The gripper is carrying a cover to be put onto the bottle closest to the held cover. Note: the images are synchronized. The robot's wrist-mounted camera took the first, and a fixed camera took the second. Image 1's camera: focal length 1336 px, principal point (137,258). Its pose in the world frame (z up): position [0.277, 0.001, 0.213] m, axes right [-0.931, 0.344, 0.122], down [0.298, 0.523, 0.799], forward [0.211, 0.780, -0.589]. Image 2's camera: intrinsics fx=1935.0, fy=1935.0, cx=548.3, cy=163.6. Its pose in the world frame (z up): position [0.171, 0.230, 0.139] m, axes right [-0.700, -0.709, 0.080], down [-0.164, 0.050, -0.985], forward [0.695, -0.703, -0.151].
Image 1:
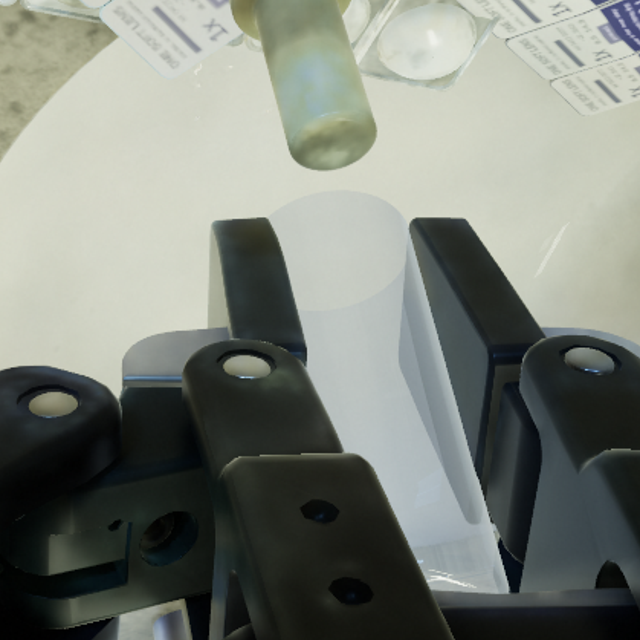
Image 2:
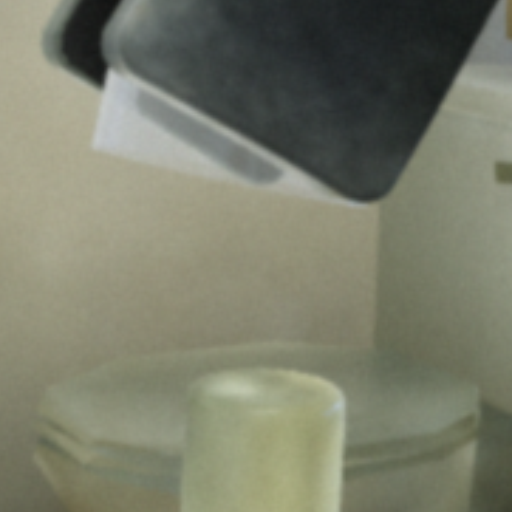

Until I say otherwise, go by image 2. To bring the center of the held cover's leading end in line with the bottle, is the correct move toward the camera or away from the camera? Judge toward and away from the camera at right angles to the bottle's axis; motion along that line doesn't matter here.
toward

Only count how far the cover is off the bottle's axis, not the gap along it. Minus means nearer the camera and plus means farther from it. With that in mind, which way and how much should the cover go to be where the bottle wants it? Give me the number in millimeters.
-2.9 mm

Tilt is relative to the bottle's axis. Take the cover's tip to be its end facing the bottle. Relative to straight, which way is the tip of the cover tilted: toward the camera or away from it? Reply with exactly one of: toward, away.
toward

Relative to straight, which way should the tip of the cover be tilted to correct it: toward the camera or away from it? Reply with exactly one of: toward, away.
away

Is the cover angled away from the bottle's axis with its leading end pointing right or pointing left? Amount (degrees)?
left, 9°
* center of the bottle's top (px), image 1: (334,146)
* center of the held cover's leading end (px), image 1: (328,252)
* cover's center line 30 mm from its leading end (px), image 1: (369,433)
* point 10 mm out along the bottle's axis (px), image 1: (350,203)
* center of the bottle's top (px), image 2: (266,386)
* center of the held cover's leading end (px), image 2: (230,176)
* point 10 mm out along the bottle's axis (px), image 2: (274,257)
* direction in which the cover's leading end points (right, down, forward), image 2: [-0.22, 0.98, 0.01]
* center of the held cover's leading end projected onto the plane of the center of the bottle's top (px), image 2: (219,374)
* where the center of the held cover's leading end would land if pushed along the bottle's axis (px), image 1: (304,161)
